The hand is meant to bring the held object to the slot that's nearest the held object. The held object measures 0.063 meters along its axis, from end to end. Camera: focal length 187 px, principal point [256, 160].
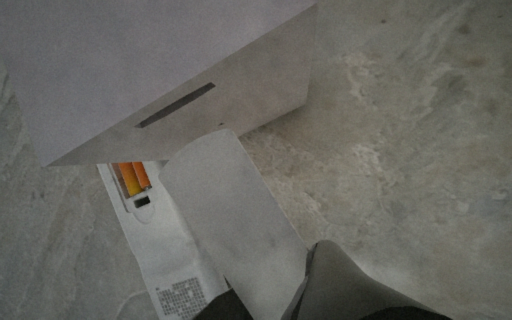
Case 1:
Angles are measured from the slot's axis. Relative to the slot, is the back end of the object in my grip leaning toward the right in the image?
Yes
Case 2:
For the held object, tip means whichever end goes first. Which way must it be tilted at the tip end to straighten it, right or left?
right
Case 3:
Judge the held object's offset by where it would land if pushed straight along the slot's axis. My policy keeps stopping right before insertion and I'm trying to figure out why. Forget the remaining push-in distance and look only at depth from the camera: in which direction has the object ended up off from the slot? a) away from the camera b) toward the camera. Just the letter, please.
b
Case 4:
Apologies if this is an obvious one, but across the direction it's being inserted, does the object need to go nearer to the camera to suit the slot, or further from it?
further
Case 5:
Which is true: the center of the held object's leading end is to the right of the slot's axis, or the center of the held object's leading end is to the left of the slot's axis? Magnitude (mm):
0.4 mm left
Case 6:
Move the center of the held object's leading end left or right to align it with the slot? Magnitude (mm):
0.4 mm right
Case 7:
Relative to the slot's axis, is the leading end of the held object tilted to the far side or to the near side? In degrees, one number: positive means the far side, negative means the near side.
-4
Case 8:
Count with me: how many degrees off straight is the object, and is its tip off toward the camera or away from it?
4 degrees, toward the camera.
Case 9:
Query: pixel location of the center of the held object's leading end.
[187, 145]
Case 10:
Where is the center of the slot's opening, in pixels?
[173, 107]
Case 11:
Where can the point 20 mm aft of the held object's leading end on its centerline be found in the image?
[228, 208]
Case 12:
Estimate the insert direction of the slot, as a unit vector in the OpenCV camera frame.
[-0.39, -0.92, 0.06]
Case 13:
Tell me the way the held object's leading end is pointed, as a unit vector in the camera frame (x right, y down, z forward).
[-0.54, -0.84, -0.06]
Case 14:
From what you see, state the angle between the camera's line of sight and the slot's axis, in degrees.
64
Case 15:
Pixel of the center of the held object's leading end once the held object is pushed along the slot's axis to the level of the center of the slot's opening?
[171, 105]
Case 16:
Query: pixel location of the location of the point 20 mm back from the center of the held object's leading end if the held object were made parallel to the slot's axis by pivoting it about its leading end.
[216, 216]
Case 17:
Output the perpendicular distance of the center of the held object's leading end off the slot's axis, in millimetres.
1.7
